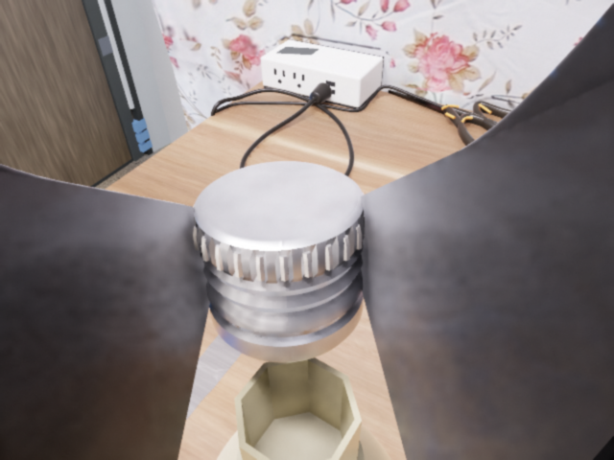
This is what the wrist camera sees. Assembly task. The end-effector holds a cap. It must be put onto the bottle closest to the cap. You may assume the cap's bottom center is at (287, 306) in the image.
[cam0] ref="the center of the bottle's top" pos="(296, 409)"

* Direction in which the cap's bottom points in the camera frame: [0.04, 0.83, 0.56]
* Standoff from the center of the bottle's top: 14.0 mm
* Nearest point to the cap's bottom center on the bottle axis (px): (294, 374)
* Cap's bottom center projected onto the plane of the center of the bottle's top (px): (290, 343)
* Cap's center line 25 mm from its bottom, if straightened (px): (281, 222)

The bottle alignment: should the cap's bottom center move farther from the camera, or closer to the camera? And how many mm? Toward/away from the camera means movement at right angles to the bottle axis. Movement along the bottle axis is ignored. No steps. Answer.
Closer, 17.0 mm

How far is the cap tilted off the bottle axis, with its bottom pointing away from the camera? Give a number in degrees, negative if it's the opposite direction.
-7.4

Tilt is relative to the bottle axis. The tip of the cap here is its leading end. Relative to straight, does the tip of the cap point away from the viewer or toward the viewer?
toward
